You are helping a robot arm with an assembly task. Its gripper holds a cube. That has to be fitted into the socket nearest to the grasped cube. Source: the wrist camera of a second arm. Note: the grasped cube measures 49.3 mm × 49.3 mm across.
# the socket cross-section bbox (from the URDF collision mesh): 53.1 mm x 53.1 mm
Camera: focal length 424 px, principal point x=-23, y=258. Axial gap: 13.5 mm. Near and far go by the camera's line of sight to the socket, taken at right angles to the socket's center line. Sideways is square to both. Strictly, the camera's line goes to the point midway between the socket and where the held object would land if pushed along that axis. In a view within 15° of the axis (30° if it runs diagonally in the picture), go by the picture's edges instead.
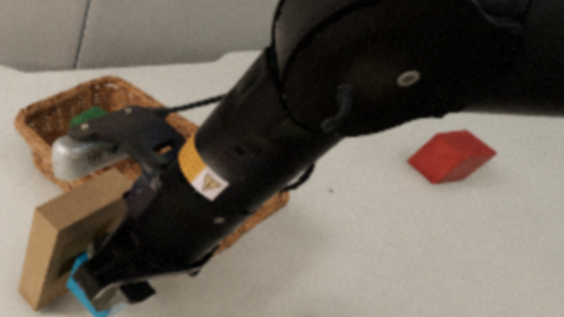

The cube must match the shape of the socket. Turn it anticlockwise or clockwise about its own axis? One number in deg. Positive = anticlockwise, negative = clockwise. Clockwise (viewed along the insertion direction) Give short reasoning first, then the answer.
Across its leading end, its midline runs from x=70, y=272 to x=110, y=248
Matched to the socket, that would run from x=71, y=272 to x=109, y=248
So it's rolled about 2° anticlockwise
Answer: -2

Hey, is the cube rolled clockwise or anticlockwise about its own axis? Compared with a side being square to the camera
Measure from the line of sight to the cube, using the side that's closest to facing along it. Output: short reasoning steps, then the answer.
Across its leading end, its midline runs from x=70, y=272 to x=110, y=248
Square to the camera, that would run from x=71, y=277 to x=111, y=241
So it's rolled about 32° clockwise
Answer: clockwise

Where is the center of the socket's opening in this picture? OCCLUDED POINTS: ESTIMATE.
x=82, y=251

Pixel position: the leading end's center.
x=90, y=260

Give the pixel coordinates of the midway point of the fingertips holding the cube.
x=115, y=286

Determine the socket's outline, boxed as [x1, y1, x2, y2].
[56, 221, 110, 278]

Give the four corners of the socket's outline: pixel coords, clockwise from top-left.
x=67, y=246, x=110, y=221, x=96, y=255, x=56, y=278

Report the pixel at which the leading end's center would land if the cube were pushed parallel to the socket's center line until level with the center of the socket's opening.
x=81, y=250
